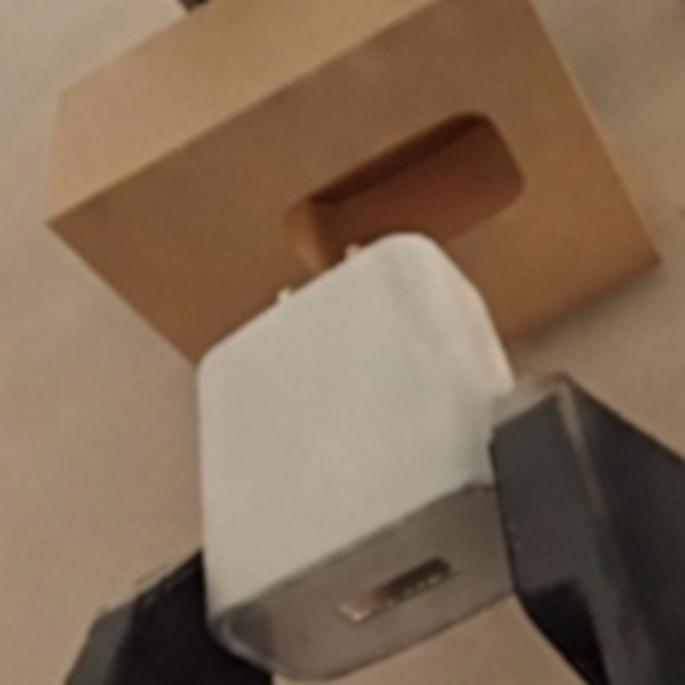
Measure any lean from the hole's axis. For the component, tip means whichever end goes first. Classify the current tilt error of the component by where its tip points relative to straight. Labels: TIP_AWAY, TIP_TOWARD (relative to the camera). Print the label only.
TIP_AWAY

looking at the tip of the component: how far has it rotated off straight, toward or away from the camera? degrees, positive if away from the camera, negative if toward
+7°

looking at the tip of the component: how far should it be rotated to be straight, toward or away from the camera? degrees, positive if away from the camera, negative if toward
-7°

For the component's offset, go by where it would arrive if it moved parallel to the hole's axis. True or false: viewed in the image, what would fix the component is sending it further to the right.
True

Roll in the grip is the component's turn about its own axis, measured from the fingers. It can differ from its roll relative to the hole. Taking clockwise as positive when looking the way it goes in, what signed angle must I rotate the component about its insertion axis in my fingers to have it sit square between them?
4°

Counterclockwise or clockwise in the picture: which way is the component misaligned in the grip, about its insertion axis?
counterclockwise

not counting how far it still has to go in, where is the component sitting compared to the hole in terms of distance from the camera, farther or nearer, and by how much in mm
nearer, 10 mm

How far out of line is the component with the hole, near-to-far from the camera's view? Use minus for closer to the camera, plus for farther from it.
-10 mm

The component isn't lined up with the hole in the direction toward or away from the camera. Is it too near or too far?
Too near

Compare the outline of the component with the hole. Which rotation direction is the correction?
Clockwise

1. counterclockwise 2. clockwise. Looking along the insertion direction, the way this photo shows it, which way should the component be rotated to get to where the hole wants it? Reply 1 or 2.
2

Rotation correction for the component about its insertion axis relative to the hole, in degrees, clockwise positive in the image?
+5
